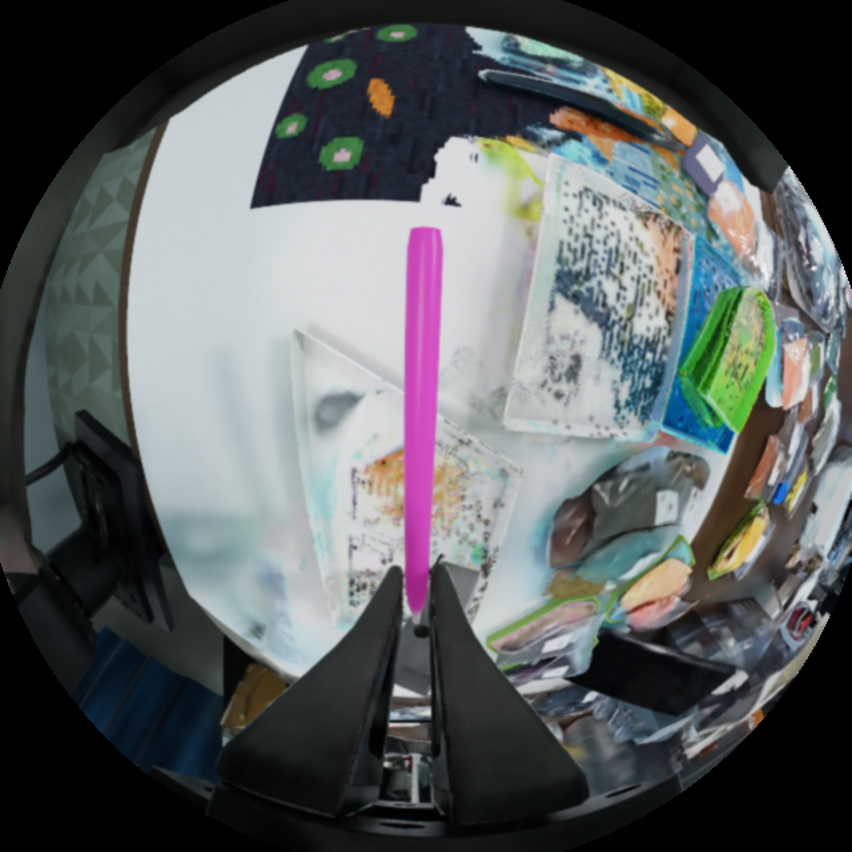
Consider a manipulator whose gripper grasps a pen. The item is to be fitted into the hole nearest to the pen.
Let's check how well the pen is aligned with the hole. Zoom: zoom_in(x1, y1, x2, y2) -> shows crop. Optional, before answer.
zoom_in(320, 540, 460, 680)
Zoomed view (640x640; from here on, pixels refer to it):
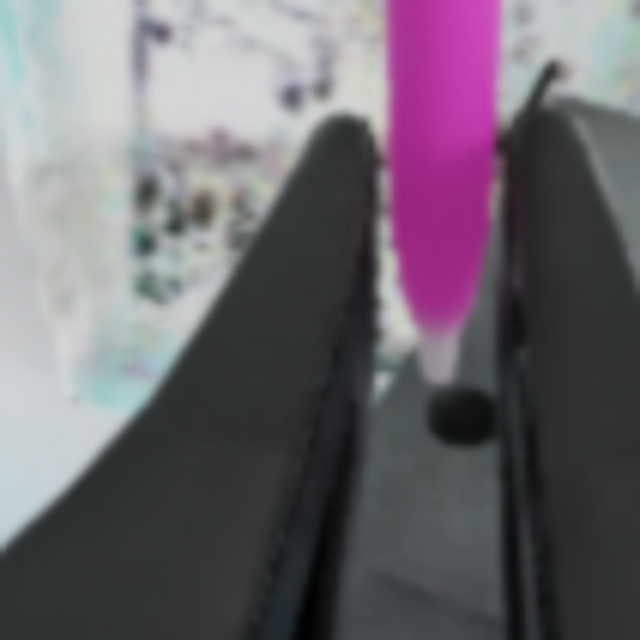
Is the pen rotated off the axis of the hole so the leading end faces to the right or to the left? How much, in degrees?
2° right
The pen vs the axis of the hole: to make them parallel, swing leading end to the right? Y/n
no
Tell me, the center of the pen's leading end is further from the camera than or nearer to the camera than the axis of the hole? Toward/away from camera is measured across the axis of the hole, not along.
nearer
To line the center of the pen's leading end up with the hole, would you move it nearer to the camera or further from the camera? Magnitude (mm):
2.2 mm further
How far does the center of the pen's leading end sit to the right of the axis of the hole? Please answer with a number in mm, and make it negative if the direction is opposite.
-2.7
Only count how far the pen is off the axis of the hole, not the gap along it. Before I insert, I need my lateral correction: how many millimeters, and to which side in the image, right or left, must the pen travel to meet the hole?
2.7 mm, right
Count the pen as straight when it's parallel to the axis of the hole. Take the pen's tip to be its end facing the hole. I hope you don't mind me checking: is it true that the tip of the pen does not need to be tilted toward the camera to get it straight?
No
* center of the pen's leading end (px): (437, 370)
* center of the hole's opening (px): (464, 417)
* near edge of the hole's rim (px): (460, 447)
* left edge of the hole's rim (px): (424, 412)
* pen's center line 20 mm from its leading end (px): (439, 235)
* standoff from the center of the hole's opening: 9.7 mm
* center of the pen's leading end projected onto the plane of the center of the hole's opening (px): (430, 432)
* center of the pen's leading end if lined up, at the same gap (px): (472, 354)
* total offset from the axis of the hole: 3.5 mm
